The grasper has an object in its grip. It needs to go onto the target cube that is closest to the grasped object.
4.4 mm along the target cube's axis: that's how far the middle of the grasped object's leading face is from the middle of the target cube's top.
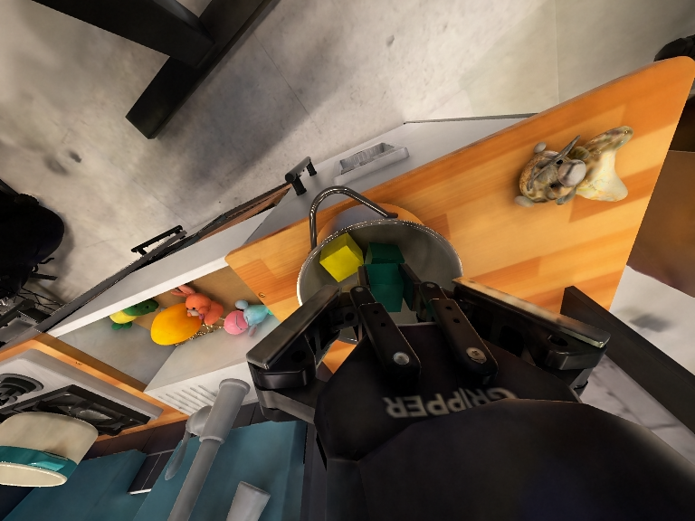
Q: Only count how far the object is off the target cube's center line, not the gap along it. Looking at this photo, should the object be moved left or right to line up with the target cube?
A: It should be moved right.

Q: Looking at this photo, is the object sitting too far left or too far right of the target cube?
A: It's sitting too far left.

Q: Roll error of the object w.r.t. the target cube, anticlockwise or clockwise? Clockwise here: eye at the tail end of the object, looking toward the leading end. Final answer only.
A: Anticlockwise

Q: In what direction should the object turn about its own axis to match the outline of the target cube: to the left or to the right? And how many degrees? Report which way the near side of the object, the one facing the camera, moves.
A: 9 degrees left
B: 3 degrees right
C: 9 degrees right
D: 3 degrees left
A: C

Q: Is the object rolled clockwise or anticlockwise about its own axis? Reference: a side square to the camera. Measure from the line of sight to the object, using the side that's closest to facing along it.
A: Clockwise

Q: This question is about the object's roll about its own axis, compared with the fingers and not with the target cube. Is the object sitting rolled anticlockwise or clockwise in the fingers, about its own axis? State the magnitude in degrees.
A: 1 degree clockwise
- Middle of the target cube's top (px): (385, 272)
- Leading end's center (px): (378, 277)
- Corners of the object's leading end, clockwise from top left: (362, 264), (396, 262), (392, 289), (361, 290)
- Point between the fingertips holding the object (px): (381, 273)
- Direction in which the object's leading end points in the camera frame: [-0.04, -0.51, 0.86]
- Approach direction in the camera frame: [-0.02, -0.54, 0.84]
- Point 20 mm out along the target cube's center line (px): (389, 286)
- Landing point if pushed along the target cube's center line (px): (377, 274)
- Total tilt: 3 degrees
